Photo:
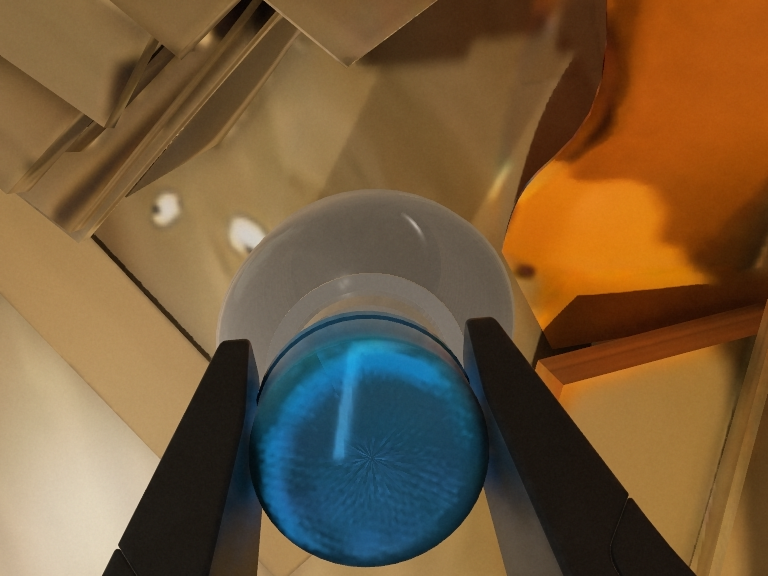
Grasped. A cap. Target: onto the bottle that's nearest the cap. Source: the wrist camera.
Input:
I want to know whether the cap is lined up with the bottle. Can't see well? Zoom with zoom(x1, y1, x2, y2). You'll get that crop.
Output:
zoom(200, 180, 590, 570)
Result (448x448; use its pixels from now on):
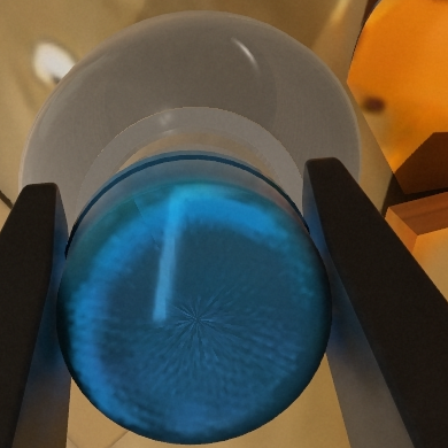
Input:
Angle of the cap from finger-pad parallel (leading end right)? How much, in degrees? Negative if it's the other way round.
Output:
-1.1
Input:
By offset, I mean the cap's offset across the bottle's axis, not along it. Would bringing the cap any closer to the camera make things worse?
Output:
No
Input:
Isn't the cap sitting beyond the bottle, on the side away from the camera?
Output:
Yes
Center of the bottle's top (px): [191, 239]
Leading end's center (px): [190, 274]
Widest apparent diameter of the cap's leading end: 253 px
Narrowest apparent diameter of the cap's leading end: 241 px
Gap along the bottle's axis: 8.0 mm
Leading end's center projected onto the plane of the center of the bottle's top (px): [187, 256]
